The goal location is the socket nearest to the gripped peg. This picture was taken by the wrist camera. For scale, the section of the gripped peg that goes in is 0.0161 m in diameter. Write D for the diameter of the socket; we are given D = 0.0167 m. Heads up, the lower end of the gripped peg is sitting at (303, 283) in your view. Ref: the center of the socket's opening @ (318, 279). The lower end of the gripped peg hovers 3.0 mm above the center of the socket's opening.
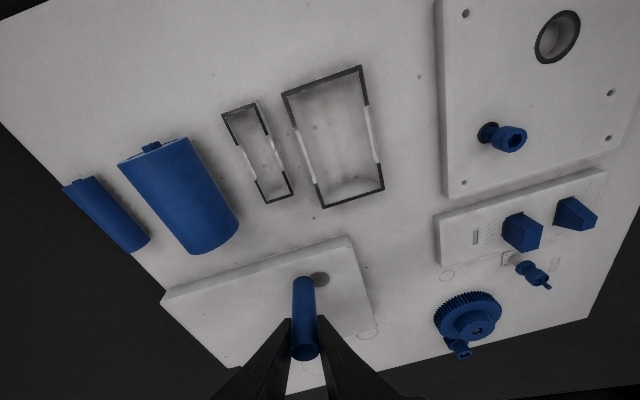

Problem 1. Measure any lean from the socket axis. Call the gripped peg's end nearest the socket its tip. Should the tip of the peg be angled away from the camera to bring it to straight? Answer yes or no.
no
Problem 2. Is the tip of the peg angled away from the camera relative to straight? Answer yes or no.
yes
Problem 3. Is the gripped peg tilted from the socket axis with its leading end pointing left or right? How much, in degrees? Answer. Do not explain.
0 degrees
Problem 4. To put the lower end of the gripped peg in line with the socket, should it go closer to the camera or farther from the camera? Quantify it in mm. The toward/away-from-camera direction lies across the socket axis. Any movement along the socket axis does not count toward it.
0.6 mm farther
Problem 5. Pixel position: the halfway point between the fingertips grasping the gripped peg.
(306, 320)
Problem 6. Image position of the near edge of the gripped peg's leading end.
(302, 275)
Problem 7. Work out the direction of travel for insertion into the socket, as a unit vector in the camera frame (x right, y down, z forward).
[-0.09, -0.47, 0.88]
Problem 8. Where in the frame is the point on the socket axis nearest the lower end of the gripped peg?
(319, 283)
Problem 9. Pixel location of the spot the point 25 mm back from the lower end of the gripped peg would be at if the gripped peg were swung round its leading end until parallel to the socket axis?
(304, 314)
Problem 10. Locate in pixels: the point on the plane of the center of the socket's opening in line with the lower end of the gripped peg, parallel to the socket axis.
(303, 280)
